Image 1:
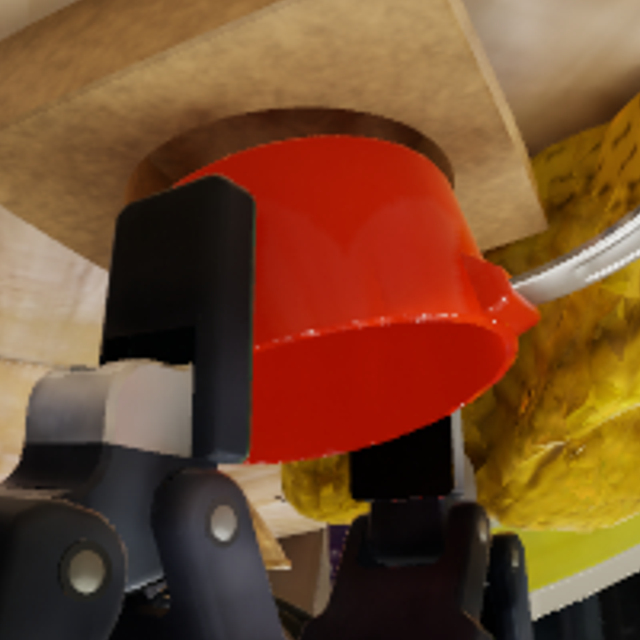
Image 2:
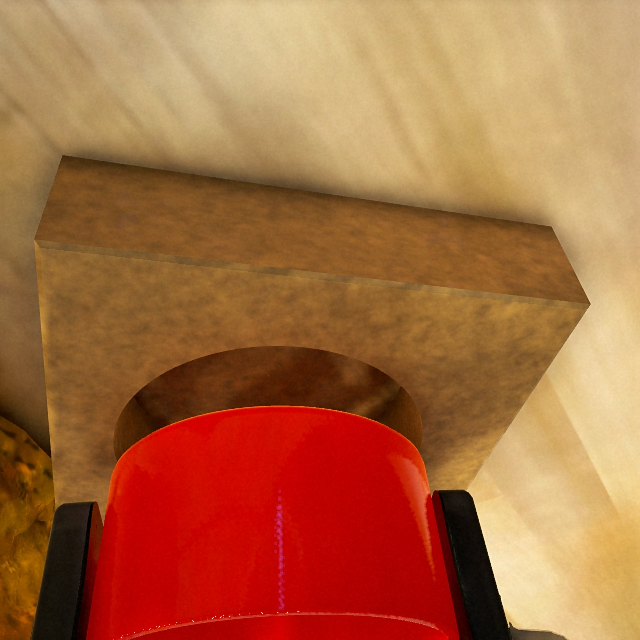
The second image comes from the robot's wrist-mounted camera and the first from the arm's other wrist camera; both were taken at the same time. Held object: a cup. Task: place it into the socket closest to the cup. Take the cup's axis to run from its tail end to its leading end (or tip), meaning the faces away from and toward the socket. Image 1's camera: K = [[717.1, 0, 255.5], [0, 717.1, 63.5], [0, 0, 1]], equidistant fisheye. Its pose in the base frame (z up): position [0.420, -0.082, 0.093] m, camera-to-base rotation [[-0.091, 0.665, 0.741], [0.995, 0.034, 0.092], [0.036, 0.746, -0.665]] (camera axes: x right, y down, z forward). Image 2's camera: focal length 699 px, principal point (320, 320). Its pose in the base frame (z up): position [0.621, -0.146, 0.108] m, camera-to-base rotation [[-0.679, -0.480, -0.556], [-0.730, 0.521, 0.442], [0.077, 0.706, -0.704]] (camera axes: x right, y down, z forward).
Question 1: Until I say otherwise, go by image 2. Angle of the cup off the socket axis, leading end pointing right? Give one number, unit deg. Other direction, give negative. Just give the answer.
0

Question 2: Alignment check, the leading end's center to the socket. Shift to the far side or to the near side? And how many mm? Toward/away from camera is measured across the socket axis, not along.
0.1 mm to the far side

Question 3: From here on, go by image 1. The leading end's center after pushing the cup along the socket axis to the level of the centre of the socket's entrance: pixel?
(290, 210)

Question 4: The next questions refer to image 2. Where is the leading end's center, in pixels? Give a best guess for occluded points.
(270, 476)

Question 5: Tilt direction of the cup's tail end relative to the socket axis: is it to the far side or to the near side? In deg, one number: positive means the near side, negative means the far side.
-9

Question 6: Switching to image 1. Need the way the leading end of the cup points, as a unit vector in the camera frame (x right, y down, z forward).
[-0.16, -0.67, 0.72]

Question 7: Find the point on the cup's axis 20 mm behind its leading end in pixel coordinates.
(315, 336)

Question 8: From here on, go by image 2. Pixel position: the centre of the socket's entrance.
(271, 449)

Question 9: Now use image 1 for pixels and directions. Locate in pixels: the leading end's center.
(293, 240)

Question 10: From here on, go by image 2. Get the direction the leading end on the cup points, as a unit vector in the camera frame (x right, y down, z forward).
[-0.07, -0.81, 0.59]

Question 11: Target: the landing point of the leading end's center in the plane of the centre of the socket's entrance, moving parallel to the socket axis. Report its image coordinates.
(269, 449)

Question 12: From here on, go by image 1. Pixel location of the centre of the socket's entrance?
(290, 209)
